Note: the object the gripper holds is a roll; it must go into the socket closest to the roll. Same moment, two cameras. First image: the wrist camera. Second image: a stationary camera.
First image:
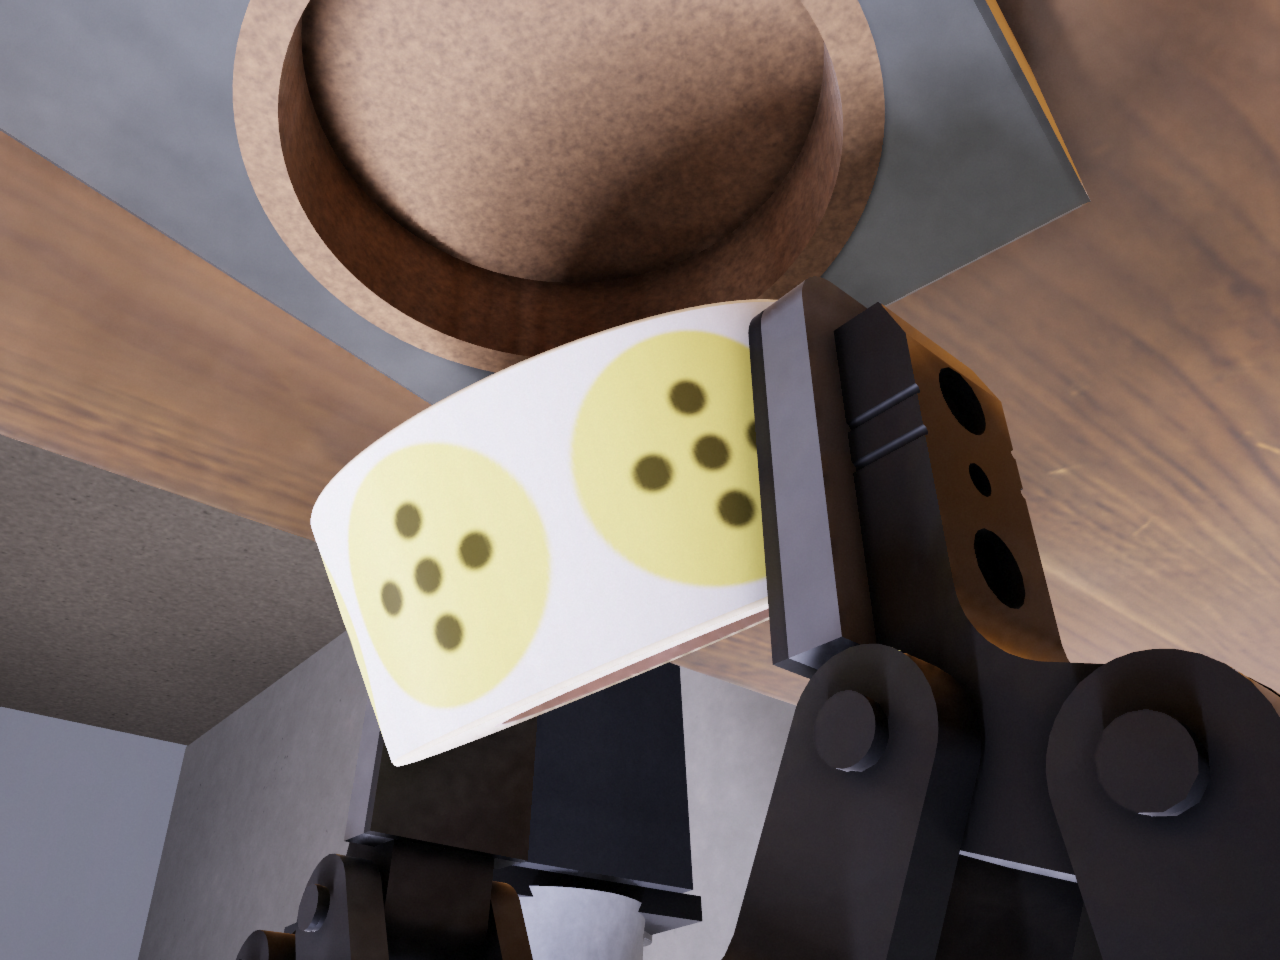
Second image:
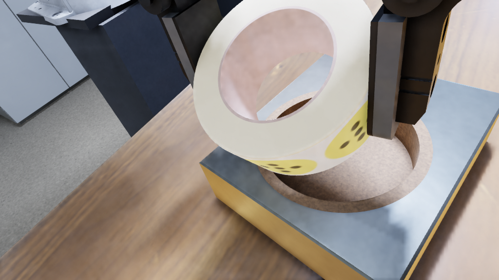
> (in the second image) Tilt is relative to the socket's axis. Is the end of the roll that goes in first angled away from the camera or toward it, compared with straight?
away
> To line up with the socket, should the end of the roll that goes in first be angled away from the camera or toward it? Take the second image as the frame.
toward
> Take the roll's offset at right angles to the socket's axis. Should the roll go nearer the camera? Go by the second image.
No
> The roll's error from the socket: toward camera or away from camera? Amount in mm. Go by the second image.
Toward camera, 4.6 mm.
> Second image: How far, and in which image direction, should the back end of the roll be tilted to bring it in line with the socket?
14° to the right
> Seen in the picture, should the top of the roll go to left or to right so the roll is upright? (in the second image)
right
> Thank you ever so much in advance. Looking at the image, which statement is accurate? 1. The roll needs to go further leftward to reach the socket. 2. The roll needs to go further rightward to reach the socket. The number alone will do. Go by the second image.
2
